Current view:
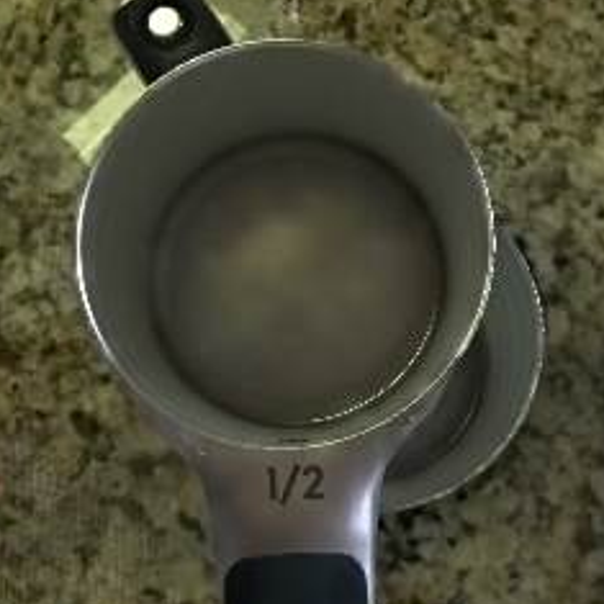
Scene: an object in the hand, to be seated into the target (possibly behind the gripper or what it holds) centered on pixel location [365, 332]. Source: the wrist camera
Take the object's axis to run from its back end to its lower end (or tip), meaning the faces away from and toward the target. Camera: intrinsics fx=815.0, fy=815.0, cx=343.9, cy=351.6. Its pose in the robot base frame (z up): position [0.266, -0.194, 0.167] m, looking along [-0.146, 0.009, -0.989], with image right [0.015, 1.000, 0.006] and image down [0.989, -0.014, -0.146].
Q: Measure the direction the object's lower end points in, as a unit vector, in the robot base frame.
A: [-0.05, 0.01, -1.00]

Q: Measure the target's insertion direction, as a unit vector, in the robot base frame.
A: [0.00, 0.00, -1.00]

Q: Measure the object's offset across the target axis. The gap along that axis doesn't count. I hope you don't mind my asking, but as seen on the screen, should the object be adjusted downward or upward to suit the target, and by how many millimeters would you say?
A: Downward, 7.4 mm

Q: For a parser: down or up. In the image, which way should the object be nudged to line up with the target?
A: down

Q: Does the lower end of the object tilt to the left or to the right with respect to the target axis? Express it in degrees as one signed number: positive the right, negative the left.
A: 1

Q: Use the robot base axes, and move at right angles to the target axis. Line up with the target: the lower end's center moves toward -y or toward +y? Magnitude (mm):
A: 15.7 mm +y

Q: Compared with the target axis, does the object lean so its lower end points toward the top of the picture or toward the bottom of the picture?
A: Up

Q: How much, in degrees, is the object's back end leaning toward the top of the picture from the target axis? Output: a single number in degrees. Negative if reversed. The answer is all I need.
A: -3

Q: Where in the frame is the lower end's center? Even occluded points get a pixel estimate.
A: [295, 278]

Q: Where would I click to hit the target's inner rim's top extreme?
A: [365, 167]

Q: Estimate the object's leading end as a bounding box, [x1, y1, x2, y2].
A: [143, 130, 448, 431]

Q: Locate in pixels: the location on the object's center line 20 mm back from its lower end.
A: [288, 258]

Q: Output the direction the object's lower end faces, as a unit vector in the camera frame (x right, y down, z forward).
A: [0.00, 0.10, 1.00]

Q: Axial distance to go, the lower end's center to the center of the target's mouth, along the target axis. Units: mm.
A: Unclear from nearly end-on: probably 21 to 42 mm. A look from the side would help.

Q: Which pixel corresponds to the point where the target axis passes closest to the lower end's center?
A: [369, 312]

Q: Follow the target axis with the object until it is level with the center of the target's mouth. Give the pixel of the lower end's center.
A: [301, 302]
